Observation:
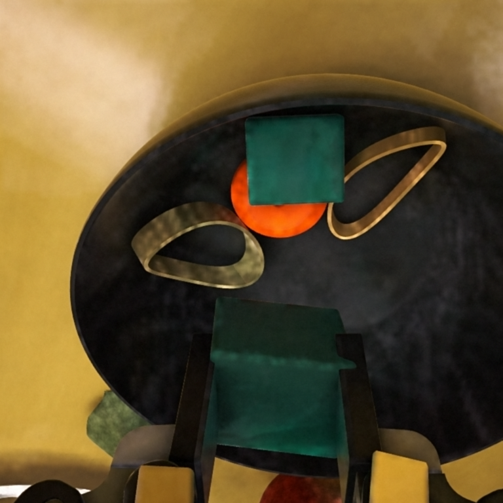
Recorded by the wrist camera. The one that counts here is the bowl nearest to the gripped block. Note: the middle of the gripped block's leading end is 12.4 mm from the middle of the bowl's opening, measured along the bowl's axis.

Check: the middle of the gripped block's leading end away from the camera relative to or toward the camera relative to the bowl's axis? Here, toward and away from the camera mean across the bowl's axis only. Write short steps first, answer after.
Leading end at [272, 343], bowl at [323, 343]
Gap along the axis ≈ 12.4 mm
Pushed straight in, it lands at [274, 314]
Its miss has a component of 27.0 px toward the camera
Scale that way ≈ 2.13 px/mm
Offset = 27.0 / 2.13 = 12.7 mm
=> toward
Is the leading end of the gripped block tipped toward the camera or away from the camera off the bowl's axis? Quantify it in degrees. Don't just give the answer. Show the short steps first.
Leading end at [272, 343]
20 mm back along its center line: [268, 386]
If it were straight, that would be at [268, 398]
The difference has a component of 10.5 px toward the camera
At about 2.3 px/mm, that's 10.5 / 2.3 = 4.6 mm
Its tail end leans asin(4.6 / 20) = 13° that way, so its leading end points away from the camera
=> away, 13°
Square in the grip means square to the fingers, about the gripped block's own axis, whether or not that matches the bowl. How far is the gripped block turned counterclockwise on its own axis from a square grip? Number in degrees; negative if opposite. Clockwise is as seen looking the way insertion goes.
-5
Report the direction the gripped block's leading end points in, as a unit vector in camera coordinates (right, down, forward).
[0.09, -0.42, 0.90]
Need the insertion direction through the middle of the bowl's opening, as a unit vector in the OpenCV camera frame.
[0.08, -0.62, 0.78]
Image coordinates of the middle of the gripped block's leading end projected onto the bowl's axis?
[323, 372]
